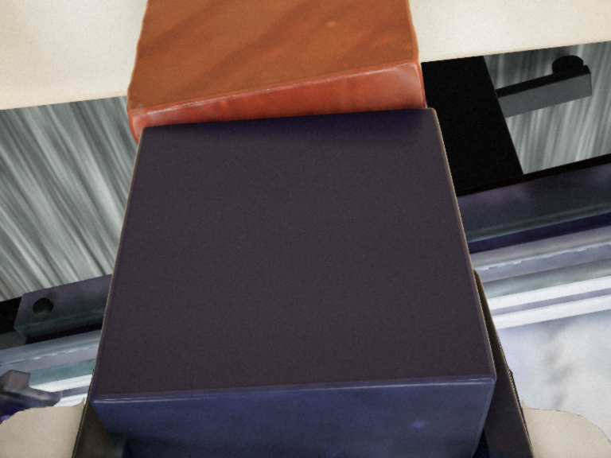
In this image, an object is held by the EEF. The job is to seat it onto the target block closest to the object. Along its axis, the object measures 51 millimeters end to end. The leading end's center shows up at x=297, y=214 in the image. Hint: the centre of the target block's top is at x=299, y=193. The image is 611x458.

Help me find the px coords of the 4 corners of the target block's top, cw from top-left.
x=120, y=116, x=416, y=58, x=440, y=253, x=217, y=288

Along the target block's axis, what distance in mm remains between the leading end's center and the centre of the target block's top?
0.9 mm

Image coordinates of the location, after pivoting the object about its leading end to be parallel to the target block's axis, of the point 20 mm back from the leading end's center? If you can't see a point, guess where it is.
x=300, y=301

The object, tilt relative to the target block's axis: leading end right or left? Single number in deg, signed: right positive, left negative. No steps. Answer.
0

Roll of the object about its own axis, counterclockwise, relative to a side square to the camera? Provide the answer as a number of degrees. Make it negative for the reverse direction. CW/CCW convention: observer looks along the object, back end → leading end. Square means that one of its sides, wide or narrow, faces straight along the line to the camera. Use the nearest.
3

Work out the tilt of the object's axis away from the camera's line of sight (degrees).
48

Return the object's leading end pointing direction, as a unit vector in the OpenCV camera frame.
[-0.02, -0.75, 0.66]

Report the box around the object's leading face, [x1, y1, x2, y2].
[140, 104, 435, 297]

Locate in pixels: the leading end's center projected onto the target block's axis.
x=299, y=196

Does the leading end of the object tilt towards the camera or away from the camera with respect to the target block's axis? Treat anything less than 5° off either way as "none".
none

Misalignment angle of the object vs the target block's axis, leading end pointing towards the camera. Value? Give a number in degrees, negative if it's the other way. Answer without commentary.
-1

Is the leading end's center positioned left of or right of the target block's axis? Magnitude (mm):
0.5 mm left

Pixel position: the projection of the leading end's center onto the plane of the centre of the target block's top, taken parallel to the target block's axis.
x=297, y=211

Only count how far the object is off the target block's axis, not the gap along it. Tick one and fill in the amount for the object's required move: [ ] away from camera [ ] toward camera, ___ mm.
Toward camera, 5.1 mm

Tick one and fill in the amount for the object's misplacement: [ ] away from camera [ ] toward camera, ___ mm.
Away from camera, 5.1 mm

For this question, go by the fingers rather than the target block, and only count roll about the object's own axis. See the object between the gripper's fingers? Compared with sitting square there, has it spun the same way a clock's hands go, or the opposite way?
It has spun the opposite way to a clock's hands, by 7°.

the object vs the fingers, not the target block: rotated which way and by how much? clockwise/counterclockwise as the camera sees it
counterclockwise, 7°

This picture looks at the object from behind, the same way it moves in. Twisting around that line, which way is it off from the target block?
Clockwise.

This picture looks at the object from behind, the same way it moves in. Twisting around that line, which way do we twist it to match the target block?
Counterclockwise.
